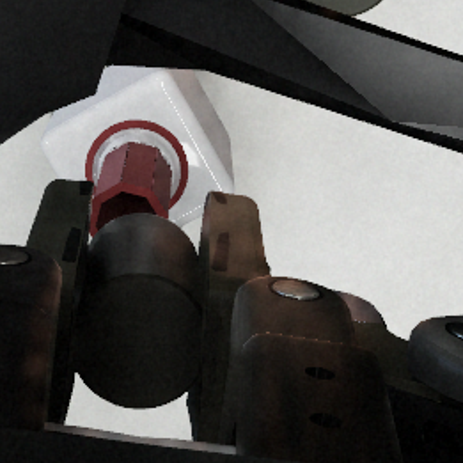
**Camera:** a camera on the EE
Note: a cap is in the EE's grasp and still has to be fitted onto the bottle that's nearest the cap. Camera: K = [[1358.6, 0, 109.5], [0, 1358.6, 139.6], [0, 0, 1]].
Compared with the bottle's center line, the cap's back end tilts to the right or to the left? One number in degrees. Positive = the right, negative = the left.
1.5
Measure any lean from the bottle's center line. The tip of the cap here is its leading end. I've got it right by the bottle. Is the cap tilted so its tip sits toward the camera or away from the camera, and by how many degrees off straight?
Tip away from the camera, 4.3°
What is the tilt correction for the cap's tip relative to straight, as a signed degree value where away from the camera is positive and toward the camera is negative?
-4.3°
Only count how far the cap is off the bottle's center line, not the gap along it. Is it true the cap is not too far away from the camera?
No
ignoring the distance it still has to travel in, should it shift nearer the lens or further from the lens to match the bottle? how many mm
nearer the lens, 2.6 mm
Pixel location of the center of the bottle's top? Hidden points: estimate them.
[127, 222]
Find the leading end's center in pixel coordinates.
[141, 270]
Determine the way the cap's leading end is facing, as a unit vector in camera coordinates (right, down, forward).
[0.03, -0.15, 0.99]
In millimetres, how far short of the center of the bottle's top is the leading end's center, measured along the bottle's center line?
14.1 mm
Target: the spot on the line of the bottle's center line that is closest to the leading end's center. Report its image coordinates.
[122, 249]
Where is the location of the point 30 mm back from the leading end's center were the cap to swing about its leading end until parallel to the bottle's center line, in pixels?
[130, 347]
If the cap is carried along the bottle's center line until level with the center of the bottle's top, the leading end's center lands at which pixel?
[144, 241]
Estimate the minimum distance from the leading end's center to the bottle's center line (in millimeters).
4.0 mm
